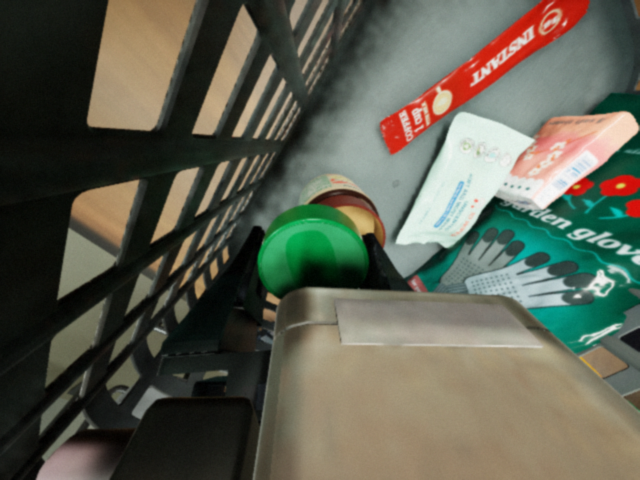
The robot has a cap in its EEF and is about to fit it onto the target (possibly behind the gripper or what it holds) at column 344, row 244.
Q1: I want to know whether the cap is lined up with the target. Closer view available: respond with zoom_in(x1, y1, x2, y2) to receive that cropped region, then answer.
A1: zoom_in(180, 130, 430, 380)
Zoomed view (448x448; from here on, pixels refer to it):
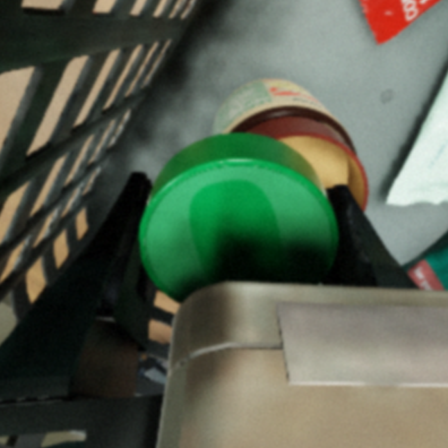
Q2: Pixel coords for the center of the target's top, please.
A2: (294, 204)
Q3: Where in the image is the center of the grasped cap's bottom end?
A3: (238, 216)
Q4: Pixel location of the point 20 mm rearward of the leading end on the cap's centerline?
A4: (239, 249)
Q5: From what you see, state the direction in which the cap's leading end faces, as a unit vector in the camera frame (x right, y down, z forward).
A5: [-0.05, -0.50, 0.86]
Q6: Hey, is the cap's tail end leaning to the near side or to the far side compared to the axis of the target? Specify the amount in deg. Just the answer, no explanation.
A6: far side, 0.4°
